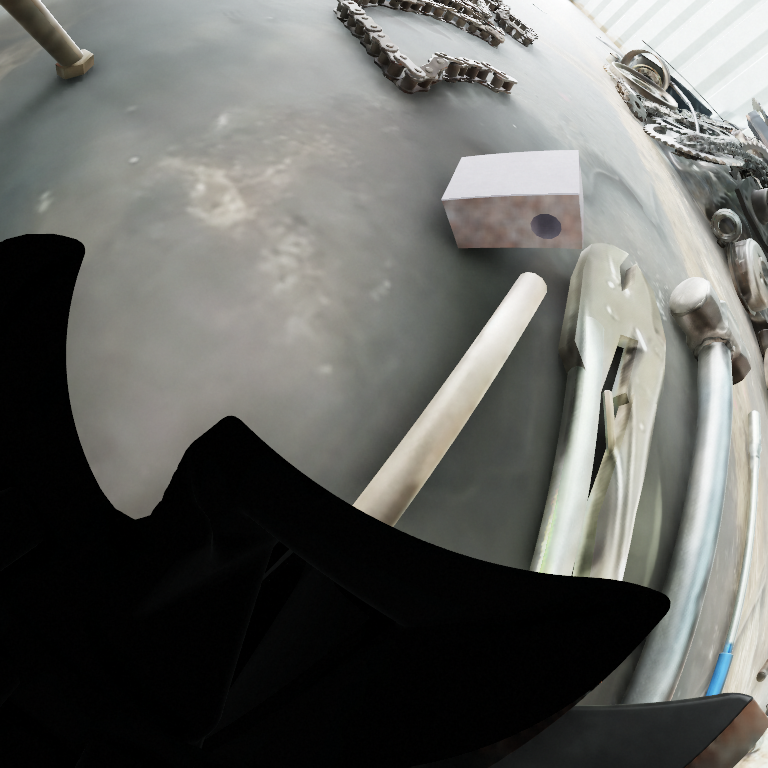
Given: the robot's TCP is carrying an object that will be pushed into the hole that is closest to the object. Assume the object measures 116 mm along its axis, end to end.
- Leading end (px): [533, 283]
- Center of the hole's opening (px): [546, 226]
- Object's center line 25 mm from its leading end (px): [500, 334]
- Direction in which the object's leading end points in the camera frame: [0.59, -0.71, 0.38]
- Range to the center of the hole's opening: 14.5 cm
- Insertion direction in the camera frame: [0.35, -0.84, 0.42]
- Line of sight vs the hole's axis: 36°
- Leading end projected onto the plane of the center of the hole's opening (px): [541, 234]

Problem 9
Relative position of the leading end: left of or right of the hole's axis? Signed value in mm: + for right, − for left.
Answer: -1.3

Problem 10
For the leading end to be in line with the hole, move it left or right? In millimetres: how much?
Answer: 1.3 mm right

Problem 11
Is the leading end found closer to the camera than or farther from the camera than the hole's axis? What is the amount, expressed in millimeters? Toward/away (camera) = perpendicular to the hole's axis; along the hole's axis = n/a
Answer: 4.1 mm farther

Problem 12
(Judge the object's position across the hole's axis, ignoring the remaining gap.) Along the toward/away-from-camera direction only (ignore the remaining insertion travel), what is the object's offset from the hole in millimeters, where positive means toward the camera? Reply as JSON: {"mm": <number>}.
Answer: {"mm": -4.1}

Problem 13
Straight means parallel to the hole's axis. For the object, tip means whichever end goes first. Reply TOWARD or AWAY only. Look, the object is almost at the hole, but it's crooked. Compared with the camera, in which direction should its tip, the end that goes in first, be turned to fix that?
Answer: TOWARD

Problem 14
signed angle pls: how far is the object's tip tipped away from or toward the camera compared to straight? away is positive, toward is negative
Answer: +4°

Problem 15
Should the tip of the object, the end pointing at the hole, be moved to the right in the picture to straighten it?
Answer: No

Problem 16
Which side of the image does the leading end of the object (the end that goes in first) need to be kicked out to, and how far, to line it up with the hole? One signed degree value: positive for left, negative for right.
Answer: 15°
